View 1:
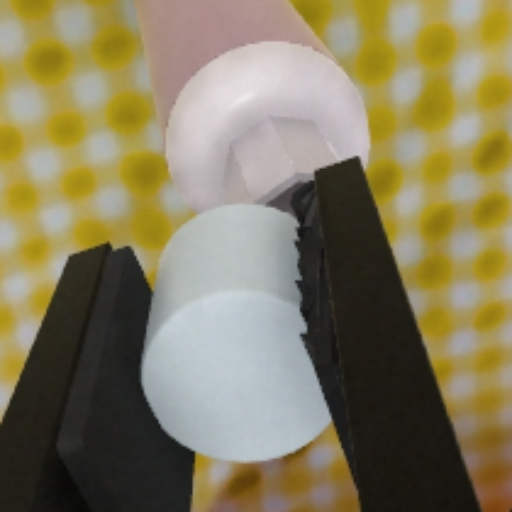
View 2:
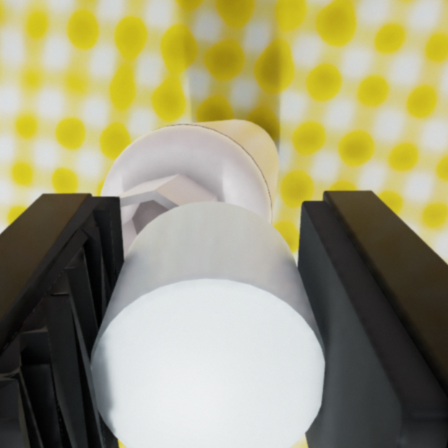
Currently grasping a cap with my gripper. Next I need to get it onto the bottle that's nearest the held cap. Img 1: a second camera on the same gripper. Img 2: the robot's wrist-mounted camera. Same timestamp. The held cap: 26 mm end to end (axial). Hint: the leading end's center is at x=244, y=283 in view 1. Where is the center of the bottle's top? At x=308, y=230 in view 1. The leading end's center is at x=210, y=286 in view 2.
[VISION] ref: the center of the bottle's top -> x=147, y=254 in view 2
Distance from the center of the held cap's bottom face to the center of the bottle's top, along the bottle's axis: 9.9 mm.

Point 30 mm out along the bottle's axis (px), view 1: x=358, y=341
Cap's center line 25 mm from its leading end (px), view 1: x=243, y=379
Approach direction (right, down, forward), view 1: [-0.13, -0.51, 0.85]
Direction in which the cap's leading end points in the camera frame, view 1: [0.03, -0.47, 0.88]
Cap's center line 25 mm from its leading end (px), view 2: x=209, y=382
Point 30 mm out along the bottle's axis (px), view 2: x=84, y=319
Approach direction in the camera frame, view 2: [0.11, -0.37, 0.92]
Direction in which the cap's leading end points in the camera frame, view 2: [-0.02, -0.48, 0.88]
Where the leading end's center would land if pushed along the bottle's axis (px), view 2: x=218, y=268
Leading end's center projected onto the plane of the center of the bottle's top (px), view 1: x=233, y=249
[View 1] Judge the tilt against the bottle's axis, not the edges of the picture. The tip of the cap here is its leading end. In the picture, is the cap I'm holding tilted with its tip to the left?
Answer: No
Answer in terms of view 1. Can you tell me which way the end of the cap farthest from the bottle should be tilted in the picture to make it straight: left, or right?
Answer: Right
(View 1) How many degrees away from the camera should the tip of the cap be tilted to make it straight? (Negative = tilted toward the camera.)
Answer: -7°
